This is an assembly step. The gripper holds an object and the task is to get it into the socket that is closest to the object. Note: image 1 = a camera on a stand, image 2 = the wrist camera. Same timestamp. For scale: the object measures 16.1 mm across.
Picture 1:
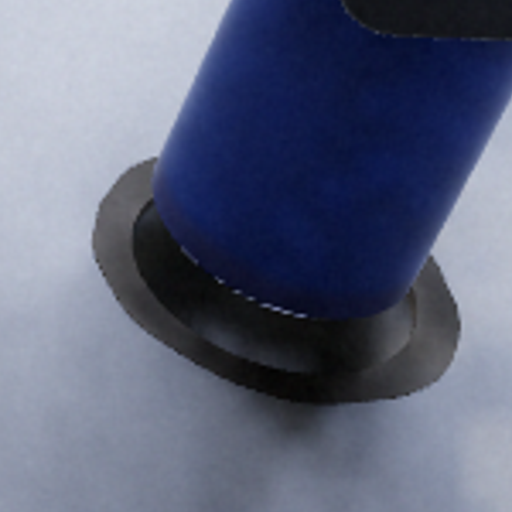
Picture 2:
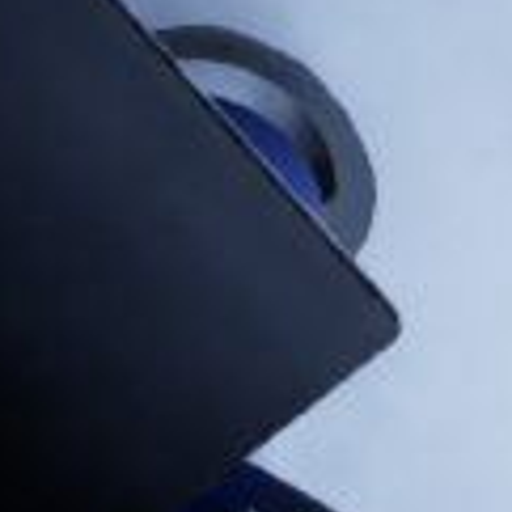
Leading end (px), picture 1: (282, 227)
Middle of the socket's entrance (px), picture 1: (275, 273)
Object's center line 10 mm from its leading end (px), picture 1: (348, 93)
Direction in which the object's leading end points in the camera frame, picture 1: [-0.37, 0.72, 0.59]
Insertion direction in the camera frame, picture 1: [-0.31, 0.74, 0.59]
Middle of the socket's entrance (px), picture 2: (204, 179)
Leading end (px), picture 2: (201, 199)
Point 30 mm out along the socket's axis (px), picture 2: (96, 439)
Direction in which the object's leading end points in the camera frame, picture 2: [0.25, -0.53, 0.81]
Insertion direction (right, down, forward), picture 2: [0.20, -0.51, 0.84]
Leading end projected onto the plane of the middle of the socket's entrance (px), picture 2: (211, 174)
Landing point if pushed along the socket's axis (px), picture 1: (265, 270)
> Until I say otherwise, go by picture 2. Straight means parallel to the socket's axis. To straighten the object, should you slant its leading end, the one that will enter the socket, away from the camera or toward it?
away
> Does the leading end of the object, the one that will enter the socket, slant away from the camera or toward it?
toward
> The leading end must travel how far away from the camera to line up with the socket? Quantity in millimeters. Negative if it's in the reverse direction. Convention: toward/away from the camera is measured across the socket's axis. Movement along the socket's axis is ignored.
0.5
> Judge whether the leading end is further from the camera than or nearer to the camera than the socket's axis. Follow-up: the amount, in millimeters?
0.5 mm nearer
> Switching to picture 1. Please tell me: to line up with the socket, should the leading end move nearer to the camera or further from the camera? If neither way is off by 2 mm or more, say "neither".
neither
